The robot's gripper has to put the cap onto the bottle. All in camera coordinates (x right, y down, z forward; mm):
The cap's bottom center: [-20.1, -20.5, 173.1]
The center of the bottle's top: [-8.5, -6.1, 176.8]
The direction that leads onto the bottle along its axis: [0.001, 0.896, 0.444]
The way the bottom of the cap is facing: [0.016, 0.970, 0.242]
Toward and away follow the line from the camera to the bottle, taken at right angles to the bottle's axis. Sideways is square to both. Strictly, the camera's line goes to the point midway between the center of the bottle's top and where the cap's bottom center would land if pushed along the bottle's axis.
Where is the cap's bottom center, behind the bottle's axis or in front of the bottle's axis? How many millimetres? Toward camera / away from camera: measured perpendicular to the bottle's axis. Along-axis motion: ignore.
Behind, 4 mm

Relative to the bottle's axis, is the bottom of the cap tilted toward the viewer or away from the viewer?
Toward

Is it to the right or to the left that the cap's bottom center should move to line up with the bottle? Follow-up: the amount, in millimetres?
Right, 11 mm
